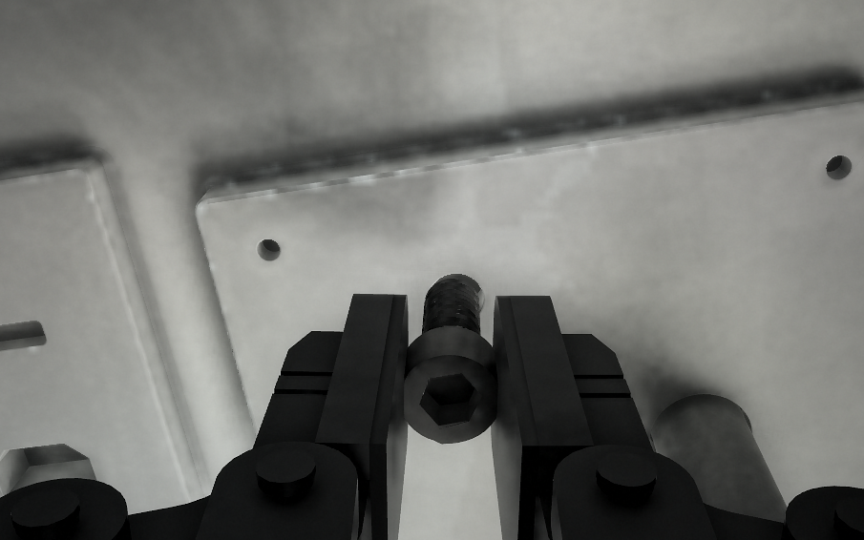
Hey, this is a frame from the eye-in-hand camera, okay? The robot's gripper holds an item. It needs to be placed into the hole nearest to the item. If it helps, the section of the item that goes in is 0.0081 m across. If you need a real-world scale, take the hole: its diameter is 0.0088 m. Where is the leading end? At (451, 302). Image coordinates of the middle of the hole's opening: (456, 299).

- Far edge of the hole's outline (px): (454, 323)
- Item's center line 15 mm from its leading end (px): (450, 349)
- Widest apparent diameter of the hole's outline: 54 px
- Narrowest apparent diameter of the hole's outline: 49 px
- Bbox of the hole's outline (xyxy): [429, 274, 483, 323]
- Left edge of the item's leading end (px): (424, 301)
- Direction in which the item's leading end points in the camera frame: [0.02, -0.39, 0.92]
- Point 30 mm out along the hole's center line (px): (450, 388)
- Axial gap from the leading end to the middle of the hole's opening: 14.2 mm
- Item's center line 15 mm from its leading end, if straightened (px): (448, 348)
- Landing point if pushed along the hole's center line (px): (454, 267)
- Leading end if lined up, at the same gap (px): (453, 337)
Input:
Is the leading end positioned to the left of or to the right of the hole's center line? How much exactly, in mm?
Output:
Left, 0.7 mm
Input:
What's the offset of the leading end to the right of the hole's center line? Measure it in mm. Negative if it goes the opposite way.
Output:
-0.7
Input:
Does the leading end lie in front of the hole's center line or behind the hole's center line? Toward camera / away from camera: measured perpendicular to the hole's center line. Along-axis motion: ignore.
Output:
In front
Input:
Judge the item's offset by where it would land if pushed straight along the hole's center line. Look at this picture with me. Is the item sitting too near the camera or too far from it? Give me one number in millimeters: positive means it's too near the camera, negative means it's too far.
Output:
+5.7 mm
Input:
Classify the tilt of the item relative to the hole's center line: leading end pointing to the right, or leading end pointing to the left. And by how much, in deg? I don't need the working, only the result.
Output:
Left, 1°
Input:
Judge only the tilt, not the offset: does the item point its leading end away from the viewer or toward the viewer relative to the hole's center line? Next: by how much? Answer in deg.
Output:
Toward, 1°
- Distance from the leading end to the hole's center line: 5.7 mm
